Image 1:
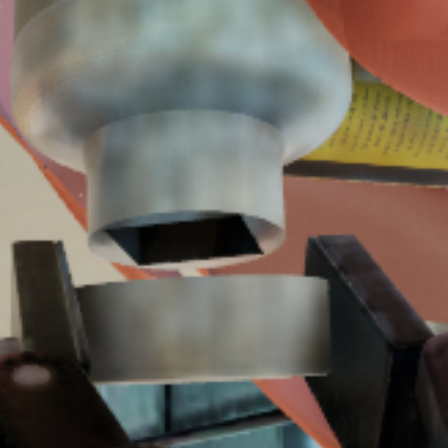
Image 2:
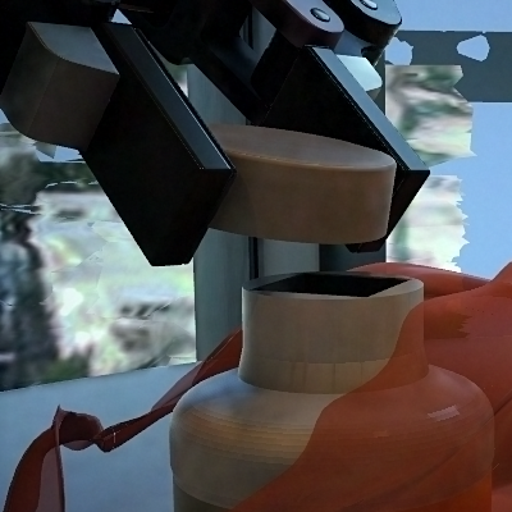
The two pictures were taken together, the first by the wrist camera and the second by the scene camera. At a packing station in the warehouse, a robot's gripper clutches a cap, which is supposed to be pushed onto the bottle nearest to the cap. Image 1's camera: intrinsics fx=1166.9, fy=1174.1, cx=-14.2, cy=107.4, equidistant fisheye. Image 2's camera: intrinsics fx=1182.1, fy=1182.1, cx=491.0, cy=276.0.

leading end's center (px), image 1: (190, 290)
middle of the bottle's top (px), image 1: (186, 242)
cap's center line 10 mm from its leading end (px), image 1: (192, 361)
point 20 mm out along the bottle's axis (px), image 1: (189, 370)
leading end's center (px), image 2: (275, 215)
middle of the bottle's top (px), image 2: (333, 284)
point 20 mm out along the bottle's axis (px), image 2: (332, 167)
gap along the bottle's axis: 11.0 mm
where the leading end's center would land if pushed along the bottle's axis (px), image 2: (276, 277)
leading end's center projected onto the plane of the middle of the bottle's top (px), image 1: (188, 216)
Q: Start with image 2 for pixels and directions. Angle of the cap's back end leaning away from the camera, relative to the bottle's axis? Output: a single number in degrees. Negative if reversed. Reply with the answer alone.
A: -5
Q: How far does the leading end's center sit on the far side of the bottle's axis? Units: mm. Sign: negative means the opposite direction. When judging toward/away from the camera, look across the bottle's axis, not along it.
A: 8.2
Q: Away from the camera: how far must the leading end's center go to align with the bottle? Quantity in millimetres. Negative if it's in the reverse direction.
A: -8.2
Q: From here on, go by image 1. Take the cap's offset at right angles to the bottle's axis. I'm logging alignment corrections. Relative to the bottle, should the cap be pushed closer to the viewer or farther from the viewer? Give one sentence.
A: It should be pushed farther from the viewer.
